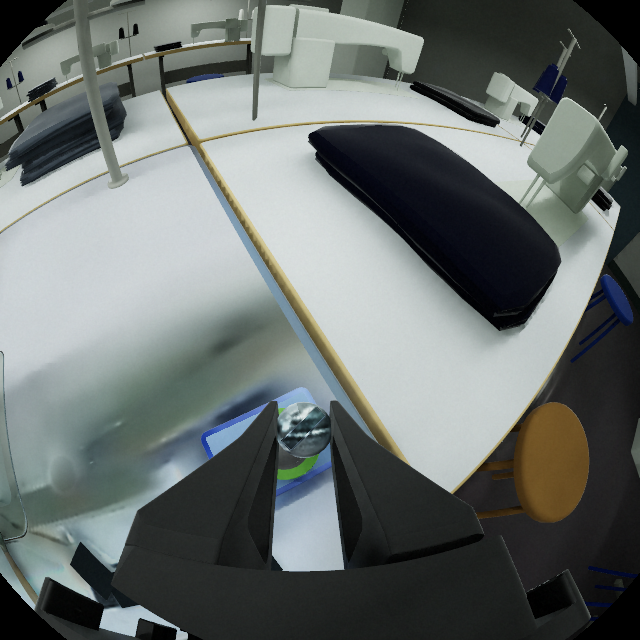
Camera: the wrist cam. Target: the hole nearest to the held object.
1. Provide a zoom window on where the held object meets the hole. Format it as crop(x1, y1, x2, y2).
crop(200, 350, 350, 500)
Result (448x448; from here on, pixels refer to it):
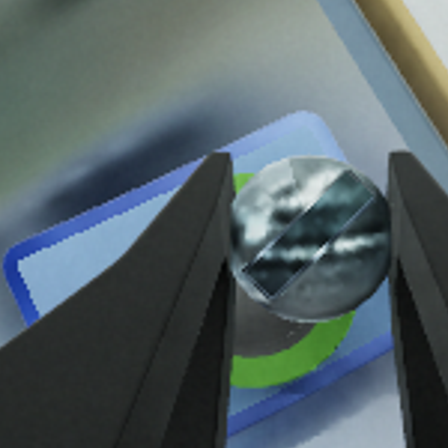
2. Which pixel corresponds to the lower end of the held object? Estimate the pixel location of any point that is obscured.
(310, 244)
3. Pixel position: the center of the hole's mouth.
(249, 279)
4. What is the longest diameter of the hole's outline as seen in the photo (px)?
141
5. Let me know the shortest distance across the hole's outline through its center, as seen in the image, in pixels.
134
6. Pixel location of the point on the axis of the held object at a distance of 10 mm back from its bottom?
(310, 235)
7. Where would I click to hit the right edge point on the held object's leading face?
(390, 245)
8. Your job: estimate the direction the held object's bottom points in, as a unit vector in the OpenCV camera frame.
[-0.05, 0.49, 0.87]
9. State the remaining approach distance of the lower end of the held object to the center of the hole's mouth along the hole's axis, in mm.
Hard to tell from nearly end-on: about 14 to 30 mm. A look from the side would settle it.
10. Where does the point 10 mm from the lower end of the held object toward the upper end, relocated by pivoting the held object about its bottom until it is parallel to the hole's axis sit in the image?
(317, 235)
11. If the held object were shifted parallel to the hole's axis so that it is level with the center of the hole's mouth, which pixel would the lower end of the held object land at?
(298, 261)
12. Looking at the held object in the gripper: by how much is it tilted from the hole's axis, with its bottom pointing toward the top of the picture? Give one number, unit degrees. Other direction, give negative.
1
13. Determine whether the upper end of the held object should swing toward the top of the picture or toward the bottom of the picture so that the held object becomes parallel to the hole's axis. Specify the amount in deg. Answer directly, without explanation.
1° up
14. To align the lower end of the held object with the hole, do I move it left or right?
left
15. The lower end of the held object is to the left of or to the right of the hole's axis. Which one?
right
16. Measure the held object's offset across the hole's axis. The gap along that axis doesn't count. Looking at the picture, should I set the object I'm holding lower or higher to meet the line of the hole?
lower
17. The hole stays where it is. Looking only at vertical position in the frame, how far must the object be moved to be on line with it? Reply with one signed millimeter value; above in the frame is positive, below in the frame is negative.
-3 mm
